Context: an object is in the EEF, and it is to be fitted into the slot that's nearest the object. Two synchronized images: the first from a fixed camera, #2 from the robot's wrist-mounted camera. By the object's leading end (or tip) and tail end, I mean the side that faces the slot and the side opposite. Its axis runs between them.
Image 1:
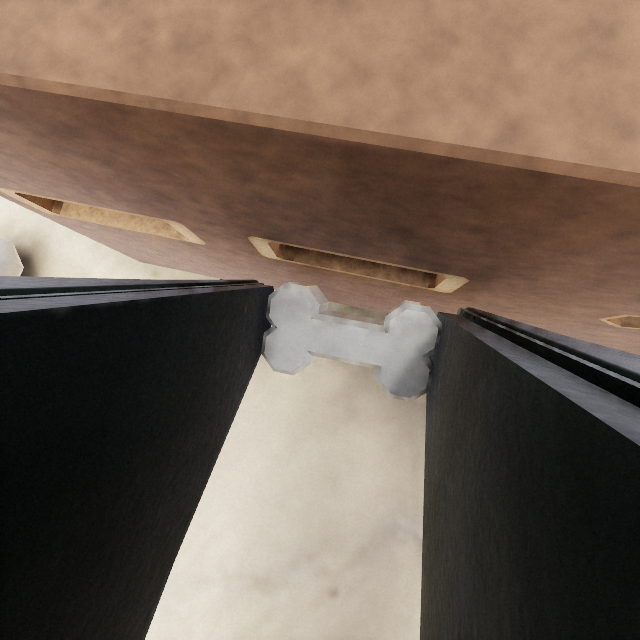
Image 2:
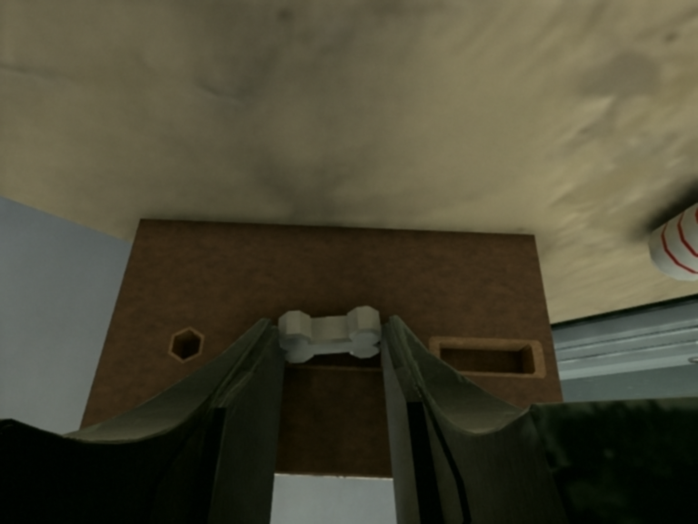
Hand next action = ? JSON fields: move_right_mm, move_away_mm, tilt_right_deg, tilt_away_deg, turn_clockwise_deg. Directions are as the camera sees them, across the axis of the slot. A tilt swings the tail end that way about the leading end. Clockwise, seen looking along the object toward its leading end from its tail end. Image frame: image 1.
{"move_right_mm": -1.7, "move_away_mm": 0.8, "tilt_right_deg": -3, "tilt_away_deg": -14, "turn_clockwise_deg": 6}

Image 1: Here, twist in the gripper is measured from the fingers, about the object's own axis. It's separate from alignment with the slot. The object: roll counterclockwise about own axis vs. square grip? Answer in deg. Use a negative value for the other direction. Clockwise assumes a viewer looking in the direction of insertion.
2.4

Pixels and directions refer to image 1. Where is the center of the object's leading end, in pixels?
(357, 293)

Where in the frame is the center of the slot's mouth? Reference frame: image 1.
(354, 266)

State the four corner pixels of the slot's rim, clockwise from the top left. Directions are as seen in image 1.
(266, 241), (448, 276), (433, 289), (277, 258)

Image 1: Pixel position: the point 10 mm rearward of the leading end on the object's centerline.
(348, 344)

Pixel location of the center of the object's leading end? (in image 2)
(331, 348)

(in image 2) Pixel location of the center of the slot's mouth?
(336, 350)

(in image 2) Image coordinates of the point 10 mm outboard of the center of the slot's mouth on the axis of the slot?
(336, 342)

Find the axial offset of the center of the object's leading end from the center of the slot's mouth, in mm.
5.2

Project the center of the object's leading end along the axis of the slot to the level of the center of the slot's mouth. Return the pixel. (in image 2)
(331, 352)

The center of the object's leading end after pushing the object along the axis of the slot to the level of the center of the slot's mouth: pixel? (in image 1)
(363, 267)

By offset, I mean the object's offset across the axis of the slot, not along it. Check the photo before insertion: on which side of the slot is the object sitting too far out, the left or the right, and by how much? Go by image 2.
The left, 1.7 mm

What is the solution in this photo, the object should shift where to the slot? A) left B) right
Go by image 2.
B
